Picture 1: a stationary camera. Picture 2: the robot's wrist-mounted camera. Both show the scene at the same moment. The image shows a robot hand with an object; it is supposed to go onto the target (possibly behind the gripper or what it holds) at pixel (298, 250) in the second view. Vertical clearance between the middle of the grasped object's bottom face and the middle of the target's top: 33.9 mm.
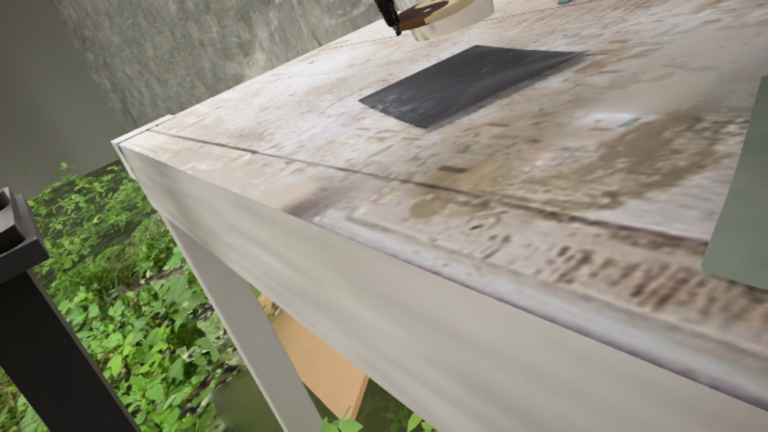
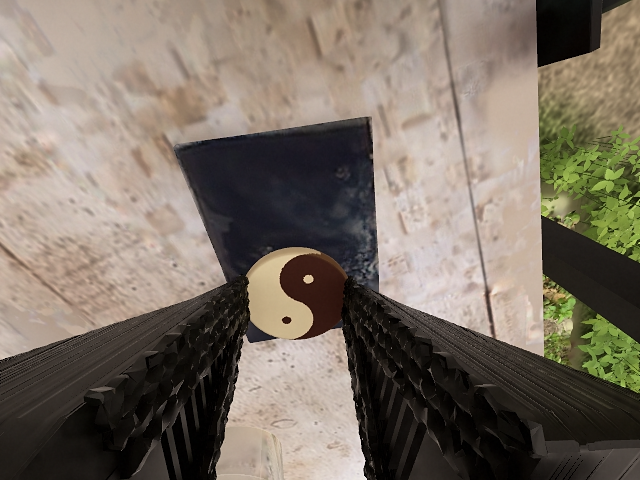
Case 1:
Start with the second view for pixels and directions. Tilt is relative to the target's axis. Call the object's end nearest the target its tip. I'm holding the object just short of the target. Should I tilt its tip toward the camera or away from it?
Toward the camera.
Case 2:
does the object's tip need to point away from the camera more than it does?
no
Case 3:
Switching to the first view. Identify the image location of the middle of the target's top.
(455, 81)
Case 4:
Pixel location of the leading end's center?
(433, 13)
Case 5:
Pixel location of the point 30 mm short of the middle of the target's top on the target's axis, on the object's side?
(436, 21)
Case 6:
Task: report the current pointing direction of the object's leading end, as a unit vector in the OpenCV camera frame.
[0.35, 0.83, 0.44]
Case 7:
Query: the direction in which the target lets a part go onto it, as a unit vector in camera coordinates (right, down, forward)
[0.35, 0.86, 0.37]
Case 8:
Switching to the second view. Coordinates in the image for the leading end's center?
(297, 293)
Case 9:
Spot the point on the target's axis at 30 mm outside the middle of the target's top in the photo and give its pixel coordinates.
(297, 288)
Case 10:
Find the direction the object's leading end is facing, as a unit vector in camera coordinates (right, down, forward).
[-0.08, -0.40, 0.91]
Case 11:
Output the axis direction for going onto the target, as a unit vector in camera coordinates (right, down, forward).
[-0.06, -0.47, 0.88]
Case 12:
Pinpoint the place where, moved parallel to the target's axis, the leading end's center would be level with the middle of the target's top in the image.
(298, 249)
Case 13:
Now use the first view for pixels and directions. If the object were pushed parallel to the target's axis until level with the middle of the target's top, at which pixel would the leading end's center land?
(456, 81)
